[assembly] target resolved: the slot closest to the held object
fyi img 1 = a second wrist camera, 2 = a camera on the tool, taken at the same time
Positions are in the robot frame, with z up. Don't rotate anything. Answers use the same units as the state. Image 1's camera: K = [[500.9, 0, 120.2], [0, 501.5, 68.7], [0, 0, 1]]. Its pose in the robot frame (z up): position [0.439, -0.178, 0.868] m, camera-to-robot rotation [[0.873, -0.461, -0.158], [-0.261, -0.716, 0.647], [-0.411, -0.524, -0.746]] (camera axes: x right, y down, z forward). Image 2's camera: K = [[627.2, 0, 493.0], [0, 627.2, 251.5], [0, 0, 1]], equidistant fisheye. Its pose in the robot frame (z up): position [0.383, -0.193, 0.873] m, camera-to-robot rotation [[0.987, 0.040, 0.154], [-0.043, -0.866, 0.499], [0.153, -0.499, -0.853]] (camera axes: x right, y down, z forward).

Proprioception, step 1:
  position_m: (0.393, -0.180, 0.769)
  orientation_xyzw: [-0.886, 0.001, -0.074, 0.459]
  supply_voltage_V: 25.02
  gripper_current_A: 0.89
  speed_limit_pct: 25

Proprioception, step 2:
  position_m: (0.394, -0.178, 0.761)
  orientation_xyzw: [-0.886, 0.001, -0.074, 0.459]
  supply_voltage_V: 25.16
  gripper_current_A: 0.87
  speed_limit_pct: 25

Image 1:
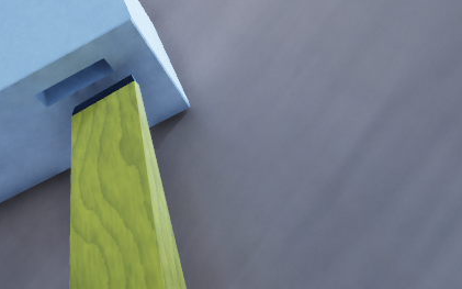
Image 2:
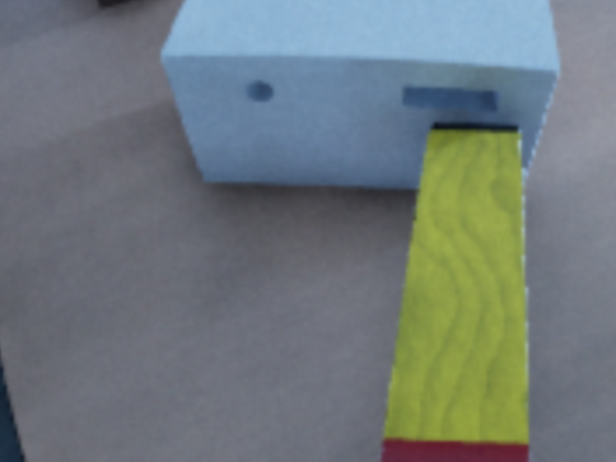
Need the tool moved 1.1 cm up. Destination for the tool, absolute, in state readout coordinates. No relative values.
(0.394, -0.178, 0.772)
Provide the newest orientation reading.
[-0.886, 0.001, -0.074, 0.459]
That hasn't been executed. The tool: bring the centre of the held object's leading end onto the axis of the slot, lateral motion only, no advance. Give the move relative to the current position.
(-0.008, 0.000, 0.005)
